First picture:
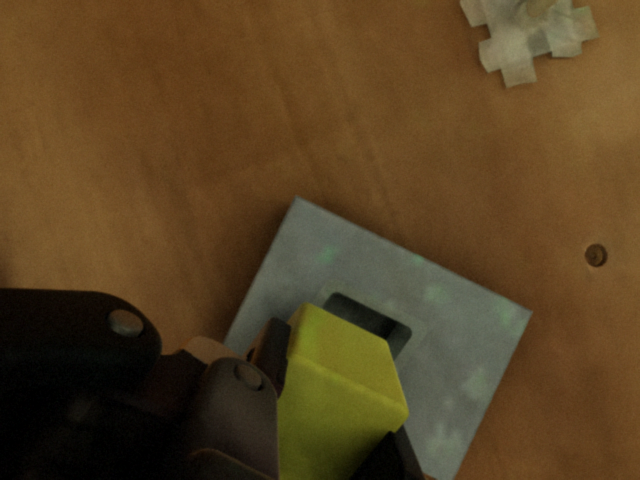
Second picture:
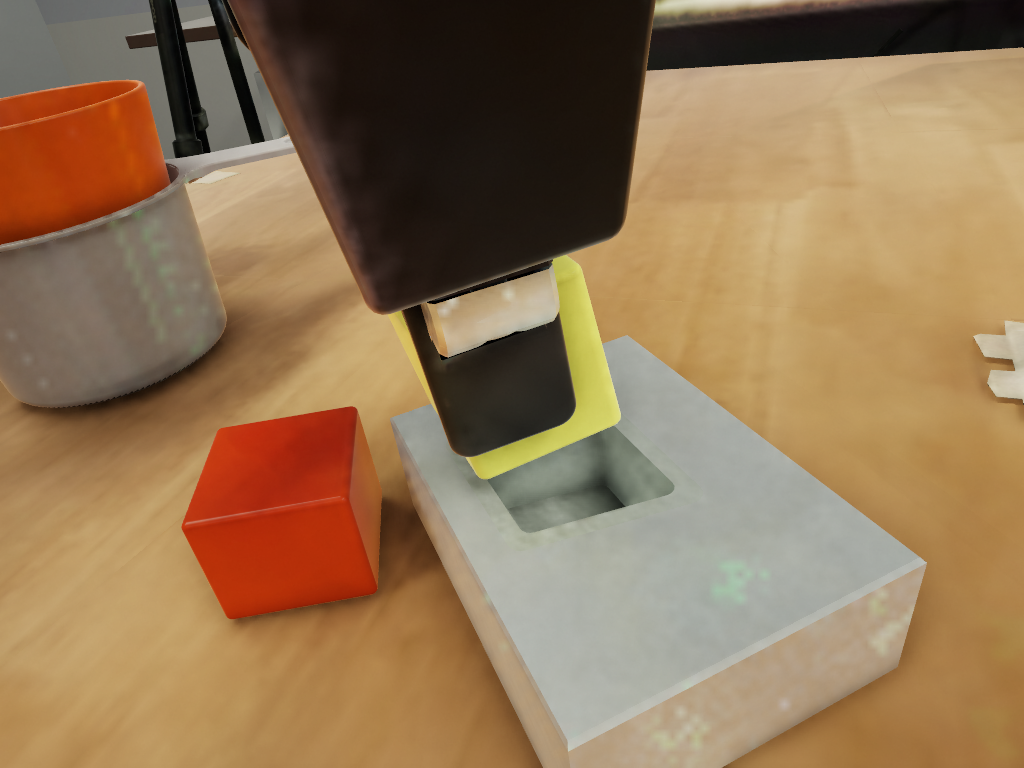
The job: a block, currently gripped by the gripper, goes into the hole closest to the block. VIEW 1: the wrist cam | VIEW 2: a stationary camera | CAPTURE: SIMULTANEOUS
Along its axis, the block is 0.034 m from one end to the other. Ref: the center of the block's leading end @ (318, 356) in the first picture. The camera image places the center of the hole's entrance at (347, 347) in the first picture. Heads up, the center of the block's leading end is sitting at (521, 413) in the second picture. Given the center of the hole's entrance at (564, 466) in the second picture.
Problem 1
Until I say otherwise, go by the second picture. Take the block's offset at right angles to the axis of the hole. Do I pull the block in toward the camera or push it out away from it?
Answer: Pull it in toward the camera, 6.4 mm.
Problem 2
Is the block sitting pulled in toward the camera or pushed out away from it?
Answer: Pushed out away from the camera, 6.4 mm.
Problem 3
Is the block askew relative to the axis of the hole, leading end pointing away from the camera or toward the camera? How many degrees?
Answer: 5.9 deg away
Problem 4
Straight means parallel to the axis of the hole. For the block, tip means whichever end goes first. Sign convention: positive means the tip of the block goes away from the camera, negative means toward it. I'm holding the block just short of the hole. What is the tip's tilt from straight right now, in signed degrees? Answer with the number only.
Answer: 5.9
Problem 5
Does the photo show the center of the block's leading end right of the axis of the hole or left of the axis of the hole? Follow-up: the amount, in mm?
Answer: 7.1 mm left
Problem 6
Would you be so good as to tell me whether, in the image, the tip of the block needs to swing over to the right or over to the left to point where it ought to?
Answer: It needs to swing 9.4° over to the left.
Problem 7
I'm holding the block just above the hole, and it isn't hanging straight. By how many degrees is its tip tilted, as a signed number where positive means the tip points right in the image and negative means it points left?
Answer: 9.4°
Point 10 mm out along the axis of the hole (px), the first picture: (350, 356)
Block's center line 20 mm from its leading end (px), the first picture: (314, 393)
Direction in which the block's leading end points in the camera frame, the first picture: [0.04, -0.17, 0.99]
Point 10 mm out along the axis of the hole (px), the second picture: (560, 425)
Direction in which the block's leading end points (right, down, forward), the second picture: [0.28, 0.74, 0.62]
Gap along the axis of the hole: 9.4 mm
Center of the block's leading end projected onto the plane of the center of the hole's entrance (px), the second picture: (526, 450)
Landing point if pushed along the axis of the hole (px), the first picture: (317, 347)
